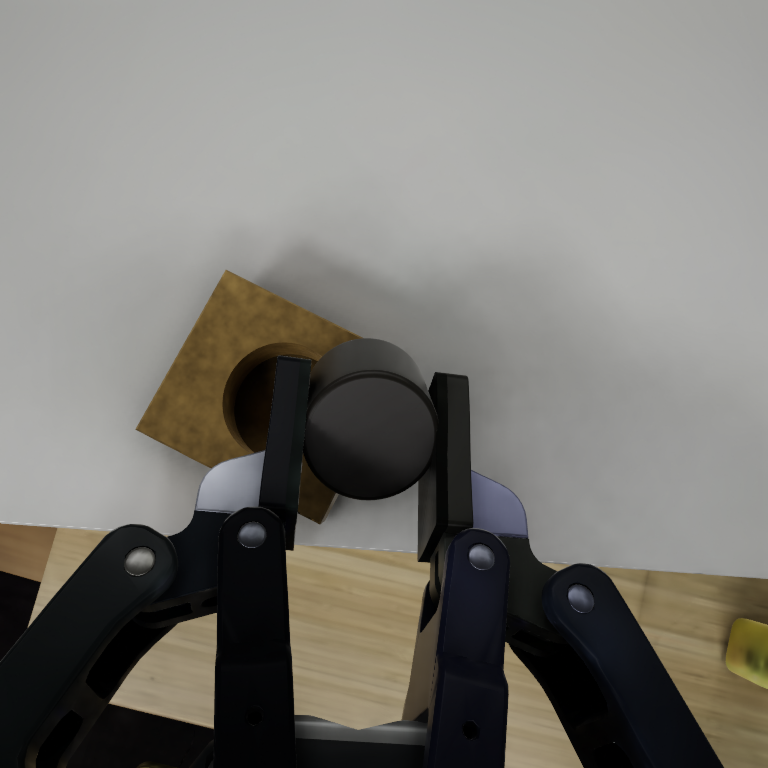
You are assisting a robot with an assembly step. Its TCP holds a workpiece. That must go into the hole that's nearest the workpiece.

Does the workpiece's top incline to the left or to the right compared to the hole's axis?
Right
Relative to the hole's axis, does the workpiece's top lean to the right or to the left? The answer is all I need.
Right
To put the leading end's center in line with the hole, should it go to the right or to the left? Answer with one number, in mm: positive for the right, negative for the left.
-21.9
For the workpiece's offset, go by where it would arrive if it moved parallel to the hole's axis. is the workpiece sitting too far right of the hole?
yes
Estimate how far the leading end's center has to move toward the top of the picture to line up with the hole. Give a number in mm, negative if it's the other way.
0.5
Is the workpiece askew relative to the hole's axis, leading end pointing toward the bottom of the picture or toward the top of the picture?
Up
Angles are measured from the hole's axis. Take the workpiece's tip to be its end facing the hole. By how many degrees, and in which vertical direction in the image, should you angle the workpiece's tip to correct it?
26° down
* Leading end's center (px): (365, 397)
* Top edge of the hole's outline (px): (283, 342)
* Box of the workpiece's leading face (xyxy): [304, 337, 425, 454]
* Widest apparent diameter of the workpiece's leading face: 122 px
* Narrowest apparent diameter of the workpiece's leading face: 115 px
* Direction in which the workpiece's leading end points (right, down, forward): [-0.08, -0.29, 0.95]
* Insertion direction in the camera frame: [-0.02, 0.16, 0.99]
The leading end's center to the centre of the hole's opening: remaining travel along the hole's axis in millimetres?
Hard to tell from nearly end-on: roughly 0 to 19 mm. A look from the side would help.
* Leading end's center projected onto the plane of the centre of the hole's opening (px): (365, 403)
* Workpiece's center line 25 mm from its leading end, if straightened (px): (365, 381)
